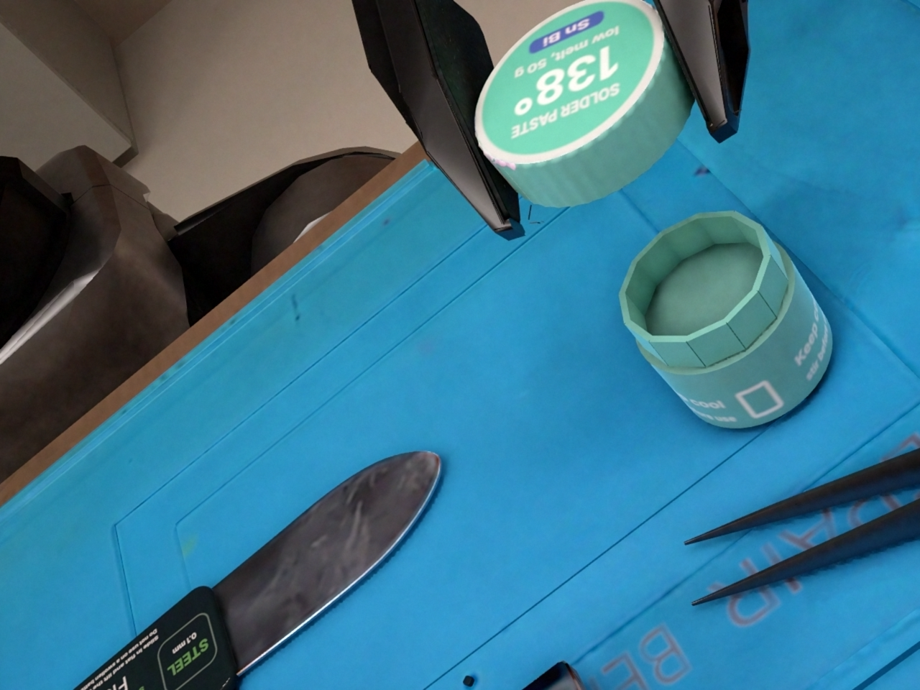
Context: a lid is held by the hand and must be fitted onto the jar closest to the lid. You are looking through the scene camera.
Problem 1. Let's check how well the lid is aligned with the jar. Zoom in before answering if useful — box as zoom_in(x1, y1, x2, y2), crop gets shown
zoom_in(410, 0, 920, 510)
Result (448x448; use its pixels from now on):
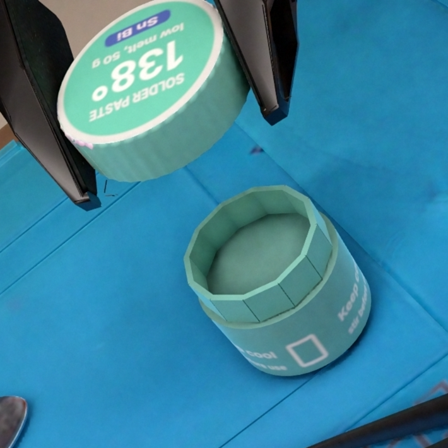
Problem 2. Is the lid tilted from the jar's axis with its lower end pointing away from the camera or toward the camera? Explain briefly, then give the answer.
If it were straight, the lid would be seen about 55° from end-on
It's seen about 53° from end-on
Its upper end leans 55 - 53 = 2° toward the camera, so its lower end points away from the camera
=> away
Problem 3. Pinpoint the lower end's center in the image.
(166, 107)
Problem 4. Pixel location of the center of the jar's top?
(248, 241)
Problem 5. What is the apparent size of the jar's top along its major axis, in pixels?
148 px
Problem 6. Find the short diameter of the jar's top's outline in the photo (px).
98 px
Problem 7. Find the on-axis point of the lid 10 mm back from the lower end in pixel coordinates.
(142, 74)
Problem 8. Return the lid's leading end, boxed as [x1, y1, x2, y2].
[86, 34, 252, 183]
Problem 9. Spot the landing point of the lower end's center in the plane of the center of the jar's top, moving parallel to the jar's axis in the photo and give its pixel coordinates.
(257, 232)
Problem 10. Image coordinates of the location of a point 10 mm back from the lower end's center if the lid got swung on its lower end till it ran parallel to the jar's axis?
(141, 73)
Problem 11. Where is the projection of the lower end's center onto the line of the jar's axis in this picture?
(155, 117)
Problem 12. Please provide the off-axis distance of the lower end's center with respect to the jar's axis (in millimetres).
2.9 mm
